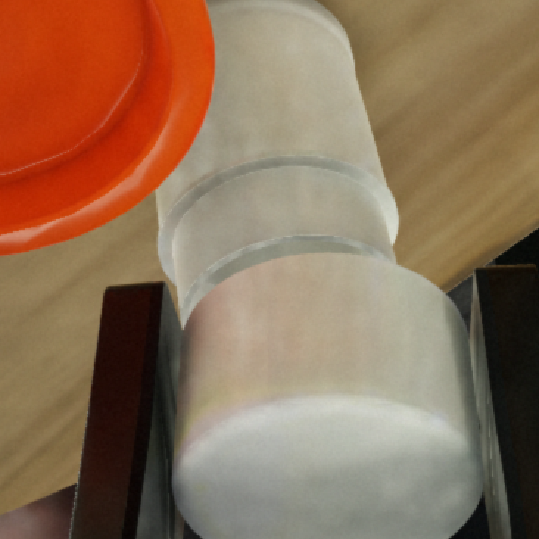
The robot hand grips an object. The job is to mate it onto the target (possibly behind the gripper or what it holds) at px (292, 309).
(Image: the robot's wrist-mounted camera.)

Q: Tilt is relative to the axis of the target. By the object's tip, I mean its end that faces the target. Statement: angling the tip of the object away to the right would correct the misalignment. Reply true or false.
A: false
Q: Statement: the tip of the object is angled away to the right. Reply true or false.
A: true
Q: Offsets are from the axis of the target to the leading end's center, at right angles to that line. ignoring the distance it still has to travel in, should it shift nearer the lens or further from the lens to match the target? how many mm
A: further from the lens, 15 mm
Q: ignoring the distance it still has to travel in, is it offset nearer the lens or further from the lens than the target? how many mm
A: nearer the lens, 15 mm
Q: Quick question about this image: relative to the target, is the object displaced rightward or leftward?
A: It's displaced rightward.
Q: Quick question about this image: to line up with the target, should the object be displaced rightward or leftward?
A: It should be displaced leftward.
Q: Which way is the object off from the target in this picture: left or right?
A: right
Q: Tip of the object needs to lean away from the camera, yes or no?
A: No
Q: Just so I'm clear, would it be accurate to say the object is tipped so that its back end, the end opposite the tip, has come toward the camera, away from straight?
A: Yes
